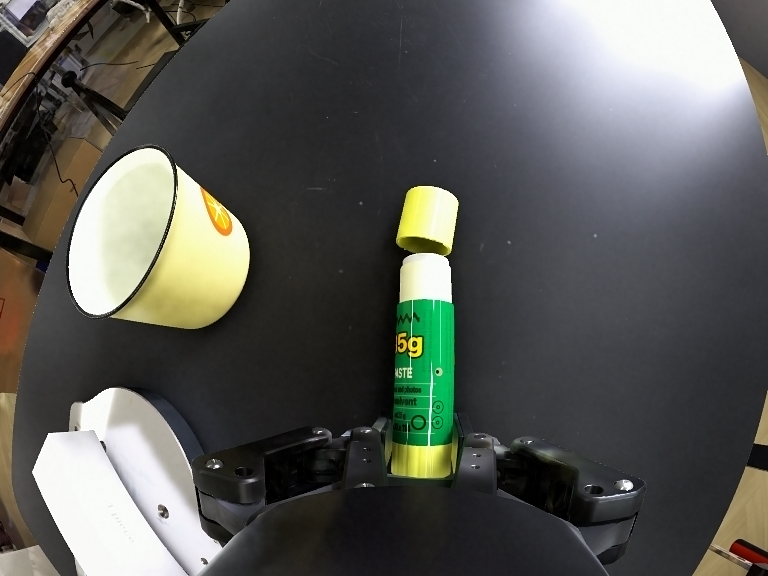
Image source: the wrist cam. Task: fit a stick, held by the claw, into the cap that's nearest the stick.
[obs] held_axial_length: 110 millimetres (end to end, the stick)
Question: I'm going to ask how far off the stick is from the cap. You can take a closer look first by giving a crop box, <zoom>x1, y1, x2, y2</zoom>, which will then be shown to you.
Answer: <zoom>240, 190, 500, 450</zoom>
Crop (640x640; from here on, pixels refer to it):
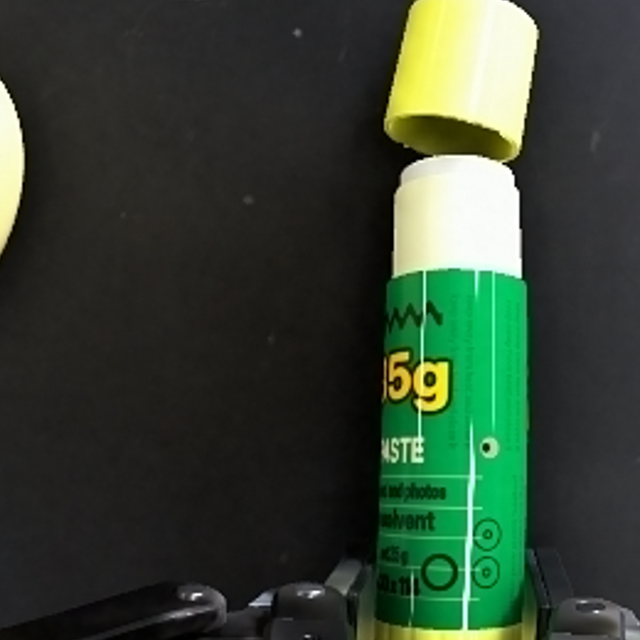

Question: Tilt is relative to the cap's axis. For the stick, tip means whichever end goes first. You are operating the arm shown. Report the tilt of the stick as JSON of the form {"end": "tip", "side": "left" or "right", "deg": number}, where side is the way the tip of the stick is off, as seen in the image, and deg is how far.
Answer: {"end": "tip", "side": "left", "deg": 10.3}

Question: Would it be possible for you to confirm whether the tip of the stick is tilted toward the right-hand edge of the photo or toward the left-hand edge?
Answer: It is tilted toward the left-hand edge.

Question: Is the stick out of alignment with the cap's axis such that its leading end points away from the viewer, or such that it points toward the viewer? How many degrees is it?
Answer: away, 5.8°

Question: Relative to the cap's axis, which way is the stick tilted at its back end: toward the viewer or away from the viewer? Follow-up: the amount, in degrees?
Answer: toward, 5.8°

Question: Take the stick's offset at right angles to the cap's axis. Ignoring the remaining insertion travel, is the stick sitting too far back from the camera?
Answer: Yes.

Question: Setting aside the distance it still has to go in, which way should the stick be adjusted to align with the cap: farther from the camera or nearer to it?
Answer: Nearer

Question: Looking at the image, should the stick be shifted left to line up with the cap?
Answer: Yes

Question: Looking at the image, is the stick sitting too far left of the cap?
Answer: No
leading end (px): x=456, y=175
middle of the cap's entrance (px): x=451, y=140
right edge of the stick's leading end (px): x=512, y=177
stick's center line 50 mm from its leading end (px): x=455, y=404
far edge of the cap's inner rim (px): x=447, y=159
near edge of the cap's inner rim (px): x=454, y=118
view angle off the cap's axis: 71.2°
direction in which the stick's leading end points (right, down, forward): [0.04, -0.95, 0.30]
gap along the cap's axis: 7 mm
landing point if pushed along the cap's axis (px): x=462, y=147
